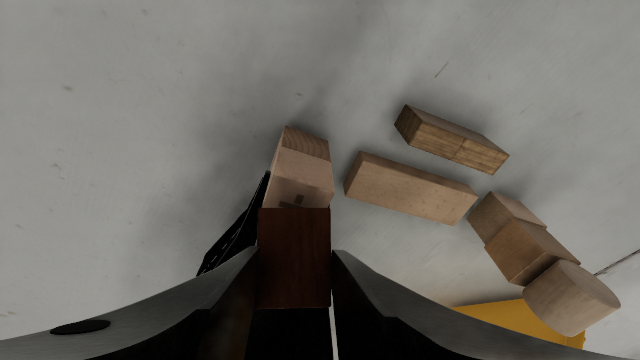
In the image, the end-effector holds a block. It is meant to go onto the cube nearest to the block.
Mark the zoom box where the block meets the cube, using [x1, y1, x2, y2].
[180, 180, 350, 350]
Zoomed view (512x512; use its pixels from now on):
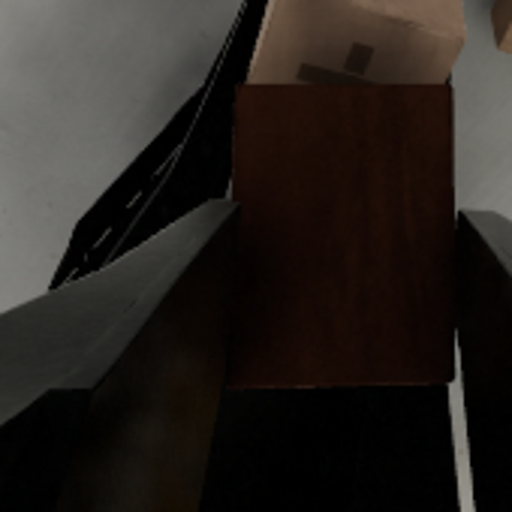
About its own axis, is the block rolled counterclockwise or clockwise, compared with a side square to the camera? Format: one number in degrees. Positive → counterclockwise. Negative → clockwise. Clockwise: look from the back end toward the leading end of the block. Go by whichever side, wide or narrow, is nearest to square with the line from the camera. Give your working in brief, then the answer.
Across its leading end, its midline runs from (243, 153) to (446, 152)
Square to the camera, that would run from (243, 151) to (446, 153)
So it's rolled about 1° counterclockwise
Answer: 1
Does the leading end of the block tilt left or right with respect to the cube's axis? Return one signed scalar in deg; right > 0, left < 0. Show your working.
Leading end at (345, 152)
20 mm back along its center line: (342, 270)
If it were straight, that would be at (338, 265)
The difference has a component of 3.9 px right
At about 8.02 px/mm, that's 3.9 / 8.02 = 0.5 mm
Its back end leans asin(0.5 / 20) = 1° that way, so its leading end points left
Answer: -1
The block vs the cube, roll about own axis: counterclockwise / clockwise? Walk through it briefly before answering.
Across its leading end, its midline runs from (243, 153) to (446, 152)
Matched to the cube, that would run from (245, 130) to (439, 173)
So it's rolled about 18° counterclockwise
Answer: Counterclockwise
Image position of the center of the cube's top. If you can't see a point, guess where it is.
(347, 84)
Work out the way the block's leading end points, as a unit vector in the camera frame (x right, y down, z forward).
[-0.06, -0.59, 0.81]
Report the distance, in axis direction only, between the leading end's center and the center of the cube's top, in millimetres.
14.8 mm
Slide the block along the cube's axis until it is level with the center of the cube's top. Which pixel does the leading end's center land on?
(349, 87)
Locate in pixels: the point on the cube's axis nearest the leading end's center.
(343, 149)
